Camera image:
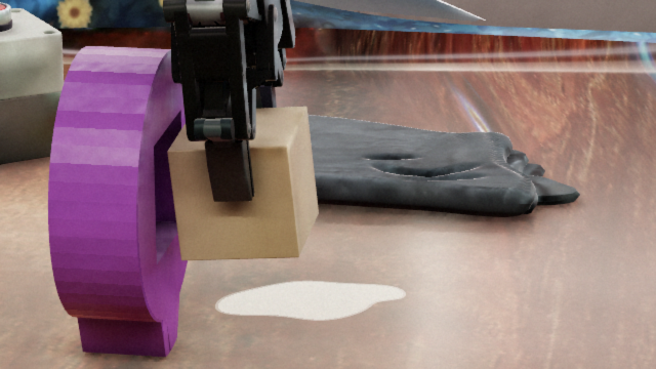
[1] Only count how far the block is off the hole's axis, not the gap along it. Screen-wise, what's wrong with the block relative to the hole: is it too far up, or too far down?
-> It's too far up on the screen.

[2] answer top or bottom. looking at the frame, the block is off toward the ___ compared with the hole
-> top

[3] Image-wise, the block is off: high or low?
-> High

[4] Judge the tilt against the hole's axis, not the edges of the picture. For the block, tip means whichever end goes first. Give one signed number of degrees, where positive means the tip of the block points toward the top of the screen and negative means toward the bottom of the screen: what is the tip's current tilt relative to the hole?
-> -4.7

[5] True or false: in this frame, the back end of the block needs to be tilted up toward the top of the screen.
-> False

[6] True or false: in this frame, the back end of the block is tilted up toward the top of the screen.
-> True

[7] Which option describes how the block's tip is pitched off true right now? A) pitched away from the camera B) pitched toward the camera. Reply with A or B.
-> A
